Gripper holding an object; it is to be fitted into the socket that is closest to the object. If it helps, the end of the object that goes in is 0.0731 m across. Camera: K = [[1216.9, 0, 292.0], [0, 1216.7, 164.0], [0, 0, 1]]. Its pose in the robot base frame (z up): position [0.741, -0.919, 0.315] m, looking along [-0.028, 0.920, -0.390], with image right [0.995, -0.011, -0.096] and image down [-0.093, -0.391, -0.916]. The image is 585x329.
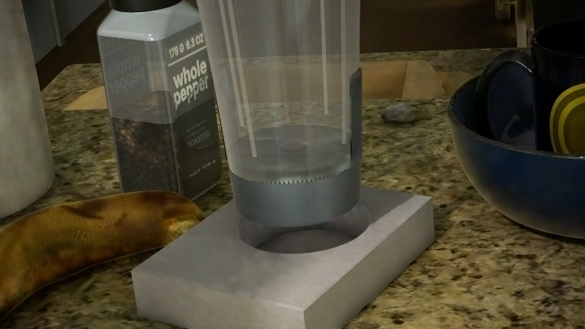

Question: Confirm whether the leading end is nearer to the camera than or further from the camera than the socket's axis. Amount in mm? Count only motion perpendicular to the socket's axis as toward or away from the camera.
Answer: Nearer, 4.4 mm

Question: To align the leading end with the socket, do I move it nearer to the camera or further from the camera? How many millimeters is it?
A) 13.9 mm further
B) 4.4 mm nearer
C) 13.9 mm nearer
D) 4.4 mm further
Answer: D

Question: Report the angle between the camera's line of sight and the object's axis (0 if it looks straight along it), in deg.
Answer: 66°

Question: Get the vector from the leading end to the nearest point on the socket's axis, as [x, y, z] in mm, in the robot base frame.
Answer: [1.7, 4.4, 0.0]

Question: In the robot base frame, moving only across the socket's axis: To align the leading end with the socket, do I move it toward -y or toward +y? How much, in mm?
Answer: +y, 4.4 mm

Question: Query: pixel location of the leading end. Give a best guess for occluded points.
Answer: (298, 200)

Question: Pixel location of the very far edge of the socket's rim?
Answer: (300, 194)

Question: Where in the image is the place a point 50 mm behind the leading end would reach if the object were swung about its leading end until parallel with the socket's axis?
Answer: (289, 117)

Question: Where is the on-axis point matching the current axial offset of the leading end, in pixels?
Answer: (301, 197)

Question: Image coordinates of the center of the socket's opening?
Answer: (303, 222)

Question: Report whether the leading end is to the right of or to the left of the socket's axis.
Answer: Left

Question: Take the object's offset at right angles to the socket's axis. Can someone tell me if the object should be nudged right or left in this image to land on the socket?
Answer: It should be nudged right.

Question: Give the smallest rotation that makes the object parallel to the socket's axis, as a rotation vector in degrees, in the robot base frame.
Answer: [1, 0, 0]

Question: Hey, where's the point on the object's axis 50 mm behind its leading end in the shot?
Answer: (290, 117)

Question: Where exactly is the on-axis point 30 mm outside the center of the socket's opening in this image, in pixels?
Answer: (298, 174)

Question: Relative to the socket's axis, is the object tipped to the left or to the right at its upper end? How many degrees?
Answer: 0°

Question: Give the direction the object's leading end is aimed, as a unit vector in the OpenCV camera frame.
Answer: [0.09, 0.92, 0.38]

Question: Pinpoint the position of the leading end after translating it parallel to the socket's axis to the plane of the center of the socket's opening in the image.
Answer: (300, 226)

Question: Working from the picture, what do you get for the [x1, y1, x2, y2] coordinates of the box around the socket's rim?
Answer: [237, 194, 371, 253]

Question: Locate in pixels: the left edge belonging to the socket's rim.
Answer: (236, 229)

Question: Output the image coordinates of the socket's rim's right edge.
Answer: (370, 215)

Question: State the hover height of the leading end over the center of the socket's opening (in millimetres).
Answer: 15.8 mm
